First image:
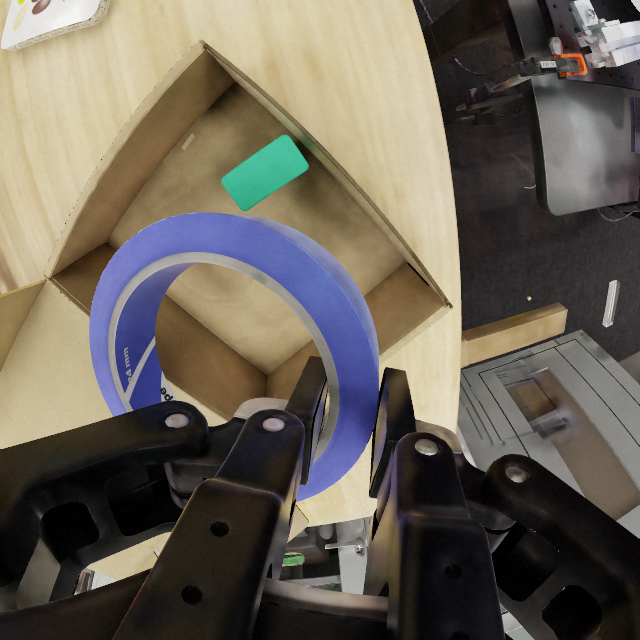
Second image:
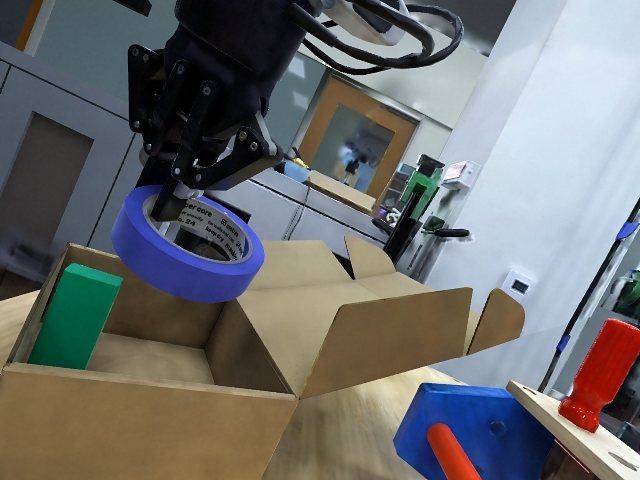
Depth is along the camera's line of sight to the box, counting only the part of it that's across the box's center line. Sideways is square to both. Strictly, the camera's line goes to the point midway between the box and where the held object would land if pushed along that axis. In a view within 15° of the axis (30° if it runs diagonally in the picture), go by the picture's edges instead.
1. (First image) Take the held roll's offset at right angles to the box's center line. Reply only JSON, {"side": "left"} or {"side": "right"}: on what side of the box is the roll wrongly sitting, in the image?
{"side": "right"}

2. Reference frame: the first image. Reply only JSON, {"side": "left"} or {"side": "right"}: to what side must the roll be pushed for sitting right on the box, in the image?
{"side": "left"}

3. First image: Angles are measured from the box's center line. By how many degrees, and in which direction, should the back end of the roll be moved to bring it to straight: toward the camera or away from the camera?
7°, away from the camera

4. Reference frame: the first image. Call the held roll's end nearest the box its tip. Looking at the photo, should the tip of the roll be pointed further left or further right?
It should be pointed further left.

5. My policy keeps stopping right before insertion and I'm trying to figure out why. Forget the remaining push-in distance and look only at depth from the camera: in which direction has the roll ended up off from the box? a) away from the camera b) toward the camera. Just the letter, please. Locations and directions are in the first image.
a

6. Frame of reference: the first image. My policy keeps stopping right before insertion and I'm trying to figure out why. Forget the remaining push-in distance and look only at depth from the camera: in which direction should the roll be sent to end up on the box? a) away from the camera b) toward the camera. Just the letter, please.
b
